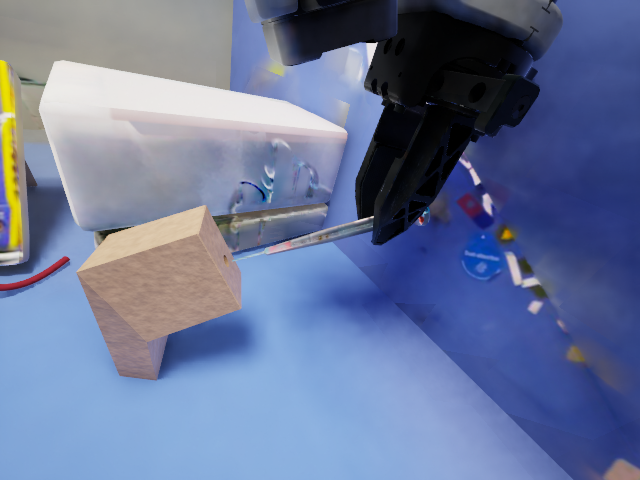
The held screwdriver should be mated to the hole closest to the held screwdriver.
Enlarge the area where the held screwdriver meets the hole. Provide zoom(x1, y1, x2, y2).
zoom(210, 200, 310, 300)
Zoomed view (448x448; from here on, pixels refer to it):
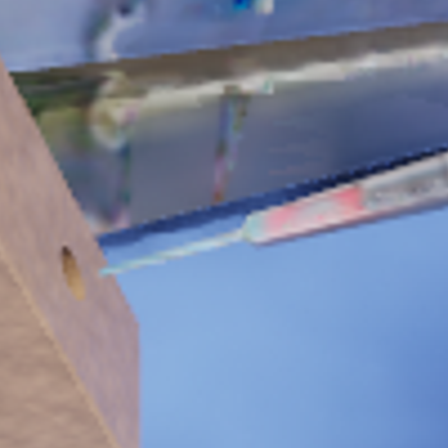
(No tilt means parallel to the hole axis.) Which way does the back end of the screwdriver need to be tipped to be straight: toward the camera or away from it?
The back end needs to be tipped toward the camera.
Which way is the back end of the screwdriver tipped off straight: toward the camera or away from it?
The back end is tipped away from the camera.
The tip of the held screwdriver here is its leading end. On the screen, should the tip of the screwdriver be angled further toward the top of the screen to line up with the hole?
No
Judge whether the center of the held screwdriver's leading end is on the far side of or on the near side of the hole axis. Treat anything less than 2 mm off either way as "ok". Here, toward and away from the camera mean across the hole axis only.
far side
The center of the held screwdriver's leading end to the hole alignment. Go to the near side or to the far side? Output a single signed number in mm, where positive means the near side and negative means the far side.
10
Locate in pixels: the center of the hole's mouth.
(72, 273)
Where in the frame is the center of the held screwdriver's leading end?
(101, 272)
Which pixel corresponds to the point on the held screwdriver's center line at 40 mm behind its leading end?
(406, 191)
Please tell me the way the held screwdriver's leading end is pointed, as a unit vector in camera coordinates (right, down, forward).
[-0.95, 0.26, -0.17]
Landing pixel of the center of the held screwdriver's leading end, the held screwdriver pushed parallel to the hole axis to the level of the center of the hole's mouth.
(95, 274)
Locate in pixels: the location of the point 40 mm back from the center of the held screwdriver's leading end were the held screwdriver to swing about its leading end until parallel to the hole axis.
(401, 172)
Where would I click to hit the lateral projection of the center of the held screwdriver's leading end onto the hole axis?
(78, 271)
